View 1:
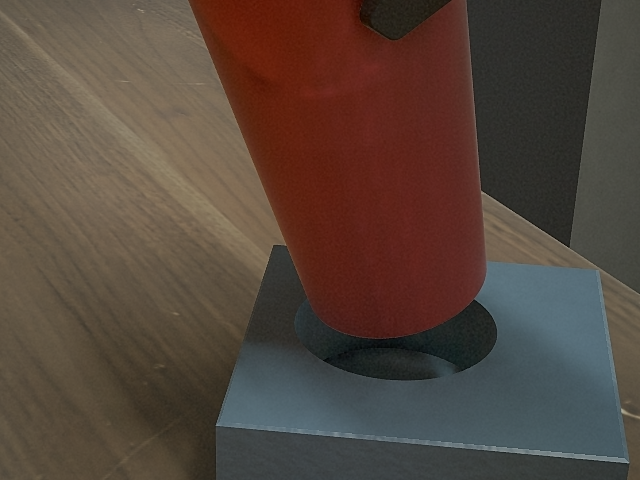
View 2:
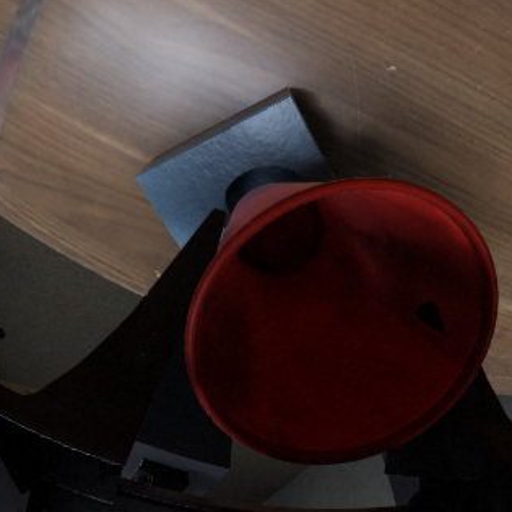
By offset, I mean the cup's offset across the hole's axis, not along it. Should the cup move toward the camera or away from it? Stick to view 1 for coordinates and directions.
toward
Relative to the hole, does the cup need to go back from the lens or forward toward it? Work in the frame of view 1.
Forward toward the lens, 5.0 mm.
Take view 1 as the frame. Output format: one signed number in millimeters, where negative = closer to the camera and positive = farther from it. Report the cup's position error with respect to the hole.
5.0
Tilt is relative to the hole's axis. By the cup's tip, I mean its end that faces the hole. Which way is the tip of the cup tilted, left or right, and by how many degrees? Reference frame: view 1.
Right, 13 degrees
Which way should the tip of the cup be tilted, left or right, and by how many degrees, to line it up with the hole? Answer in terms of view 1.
Left, 13 degrees
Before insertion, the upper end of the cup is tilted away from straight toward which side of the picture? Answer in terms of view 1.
Left
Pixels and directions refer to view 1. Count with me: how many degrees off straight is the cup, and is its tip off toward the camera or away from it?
10 degrees, away from the camera.
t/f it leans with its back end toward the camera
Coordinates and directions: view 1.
true
